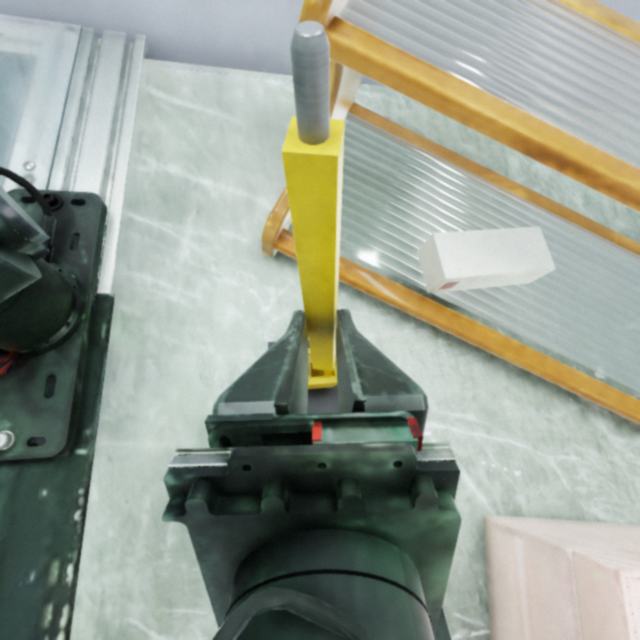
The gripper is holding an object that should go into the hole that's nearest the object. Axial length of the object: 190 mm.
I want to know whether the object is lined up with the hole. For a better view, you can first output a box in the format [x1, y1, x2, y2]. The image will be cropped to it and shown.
[280, 310, 380, 410]
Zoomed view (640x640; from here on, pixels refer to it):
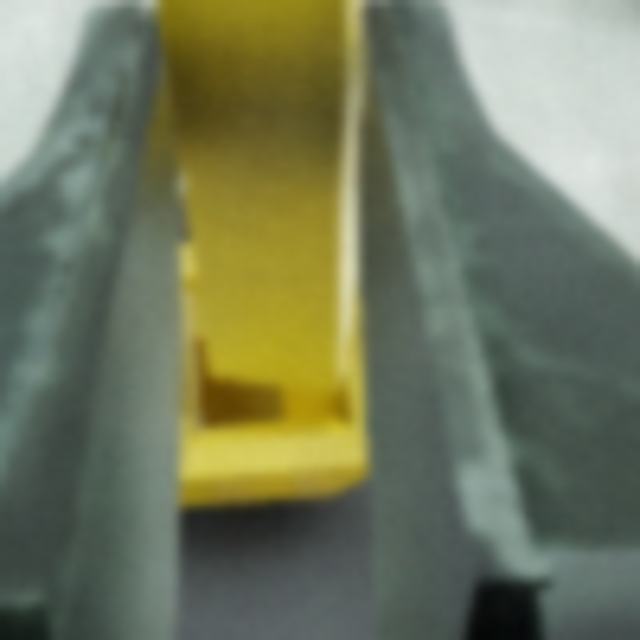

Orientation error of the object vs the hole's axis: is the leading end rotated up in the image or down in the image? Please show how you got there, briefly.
Leading end at [284, 332]
50 mm back along its center line: [275, 139]
If it were straight, that would be at [388, 229]
The difference has a component of 89.1 px up in the image
At about 11.13 px/mm, that's 89.1 / 11.13 = 8.0 mm
Its back end leans asin(8.0 / 50) = 9° that way, so its leading end points down in the image
So: down

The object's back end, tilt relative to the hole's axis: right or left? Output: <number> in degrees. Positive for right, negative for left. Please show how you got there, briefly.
Leading end at [284, 332]
50 mm back along its center line: [275, 139]
If it were straight, that would be at [388, 229]
The difference has a component of 108.4 px left
At about 11.25 px/mm, that's 108.4 / 11.25 = 9.6 mm
Its back end leans asin(9.6 / 50) = 11° that way, so its leading end points right
So: -11

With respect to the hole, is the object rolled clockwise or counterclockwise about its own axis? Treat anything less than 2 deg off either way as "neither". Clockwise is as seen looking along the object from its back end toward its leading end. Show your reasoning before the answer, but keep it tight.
Across its leading end, its midline runs from [224, 325] to [343, 340]
Matched to the hole, that would run from [224, 339] to [343, 326]
So it's rolled about 15° clockwise
So: clockwise

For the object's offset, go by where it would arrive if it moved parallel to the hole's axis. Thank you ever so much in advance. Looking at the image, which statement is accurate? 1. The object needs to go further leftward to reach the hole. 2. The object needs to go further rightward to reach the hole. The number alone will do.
1

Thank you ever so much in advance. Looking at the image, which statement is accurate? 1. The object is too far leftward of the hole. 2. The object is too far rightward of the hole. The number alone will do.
2

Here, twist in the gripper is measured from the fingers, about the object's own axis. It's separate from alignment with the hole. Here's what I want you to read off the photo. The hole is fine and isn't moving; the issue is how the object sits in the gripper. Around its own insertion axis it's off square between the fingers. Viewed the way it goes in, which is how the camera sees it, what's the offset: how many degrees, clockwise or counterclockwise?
10 degrees clockwise

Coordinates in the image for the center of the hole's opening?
[264, 353]

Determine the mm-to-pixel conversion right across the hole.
9.0

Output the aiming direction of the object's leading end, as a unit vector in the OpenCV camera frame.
[0.03, 0.45, 0.89]

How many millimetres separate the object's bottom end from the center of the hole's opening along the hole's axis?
Hard to tell from nearly end-on: probably 0 to 19 mm. A side view would settle it.

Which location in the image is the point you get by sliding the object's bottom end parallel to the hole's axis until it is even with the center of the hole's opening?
[277, 339]
